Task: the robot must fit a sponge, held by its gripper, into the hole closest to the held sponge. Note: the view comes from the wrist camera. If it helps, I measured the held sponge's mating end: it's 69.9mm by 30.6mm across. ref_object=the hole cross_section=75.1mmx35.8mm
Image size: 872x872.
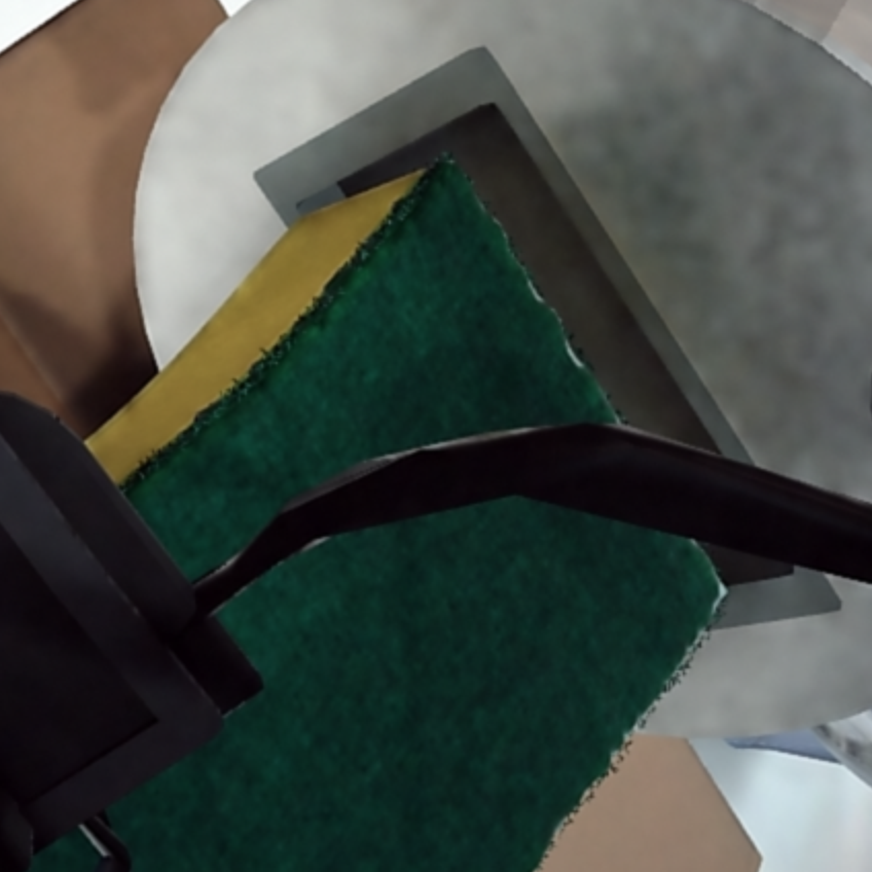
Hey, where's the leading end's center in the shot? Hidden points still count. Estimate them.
(517, 391)

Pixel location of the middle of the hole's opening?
(538, 381)

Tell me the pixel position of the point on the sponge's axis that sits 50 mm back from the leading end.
(301, 647)

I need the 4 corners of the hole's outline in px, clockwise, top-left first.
(289, 198), (495, 100), (798, 572), (573, 618)

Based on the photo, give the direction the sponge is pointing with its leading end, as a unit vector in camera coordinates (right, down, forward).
[0.60, -0.55, 0.58]

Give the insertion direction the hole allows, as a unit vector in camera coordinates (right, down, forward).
[0.49, -0.52, 0.70]

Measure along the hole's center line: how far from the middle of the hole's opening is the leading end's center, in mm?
5 mm

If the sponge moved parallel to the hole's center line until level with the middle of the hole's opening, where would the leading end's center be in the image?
(530, 371)

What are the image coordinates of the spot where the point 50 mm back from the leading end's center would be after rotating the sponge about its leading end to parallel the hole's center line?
(354, 644)

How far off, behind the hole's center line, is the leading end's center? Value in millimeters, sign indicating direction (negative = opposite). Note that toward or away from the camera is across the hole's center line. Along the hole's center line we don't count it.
-1

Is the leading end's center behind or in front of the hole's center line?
in front

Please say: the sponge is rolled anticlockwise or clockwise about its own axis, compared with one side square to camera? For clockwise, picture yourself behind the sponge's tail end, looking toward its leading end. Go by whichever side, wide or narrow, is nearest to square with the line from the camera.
clockwise

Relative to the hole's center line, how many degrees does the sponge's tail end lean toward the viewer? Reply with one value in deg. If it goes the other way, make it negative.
-8

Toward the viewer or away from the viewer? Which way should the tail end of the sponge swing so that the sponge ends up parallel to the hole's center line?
toward

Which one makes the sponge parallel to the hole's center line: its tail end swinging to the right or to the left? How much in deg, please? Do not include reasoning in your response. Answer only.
right, 6 degrees

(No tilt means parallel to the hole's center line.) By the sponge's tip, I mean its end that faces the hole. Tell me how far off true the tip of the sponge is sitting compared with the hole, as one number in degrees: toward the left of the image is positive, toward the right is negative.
-6°
